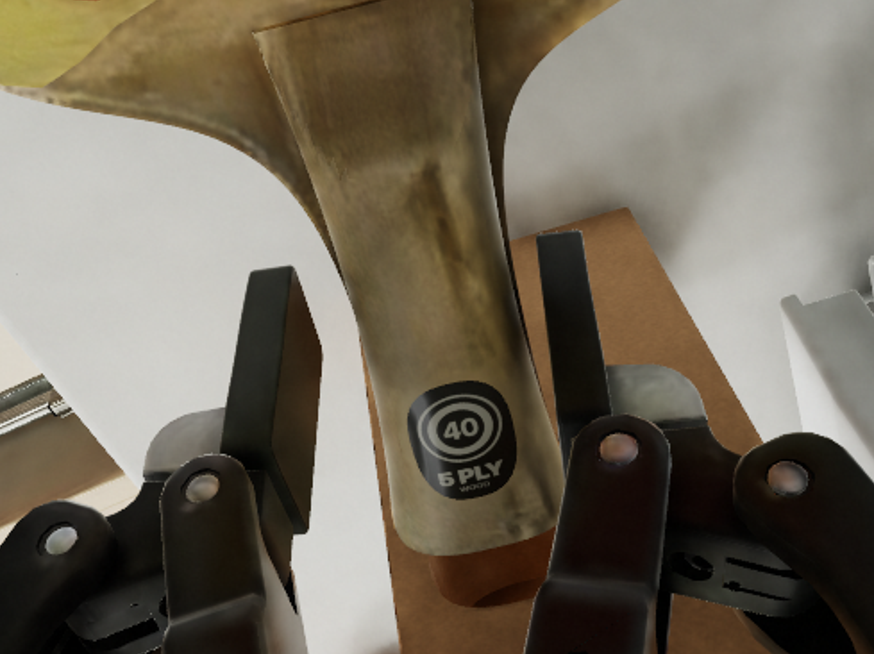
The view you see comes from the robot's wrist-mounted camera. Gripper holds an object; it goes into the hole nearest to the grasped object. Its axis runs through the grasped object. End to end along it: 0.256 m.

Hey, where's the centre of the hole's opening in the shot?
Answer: (517, 543)
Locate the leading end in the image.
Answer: (481, 499)
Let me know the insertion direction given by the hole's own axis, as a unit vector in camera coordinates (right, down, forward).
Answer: [0.28, 0.80, 0.53]
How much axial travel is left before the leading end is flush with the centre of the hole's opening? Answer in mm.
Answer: 13.4 mm
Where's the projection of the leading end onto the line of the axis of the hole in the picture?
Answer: (502, 494)
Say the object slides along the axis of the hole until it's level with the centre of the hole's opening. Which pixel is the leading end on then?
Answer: (498, 548)
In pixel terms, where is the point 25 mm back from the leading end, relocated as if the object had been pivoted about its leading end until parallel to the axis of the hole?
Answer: (448, 399)
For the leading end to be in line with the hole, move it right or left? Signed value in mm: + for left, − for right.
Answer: -3.9
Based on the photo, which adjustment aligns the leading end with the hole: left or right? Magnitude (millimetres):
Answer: 3.9 mm right
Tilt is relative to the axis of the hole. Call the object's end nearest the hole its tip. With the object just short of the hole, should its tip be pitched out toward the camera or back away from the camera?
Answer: Out toward the camera
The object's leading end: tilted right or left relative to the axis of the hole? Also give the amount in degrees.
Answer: 4° left
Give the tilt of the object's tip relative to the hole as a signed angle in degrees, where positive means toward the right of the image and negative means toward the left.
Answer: -4°
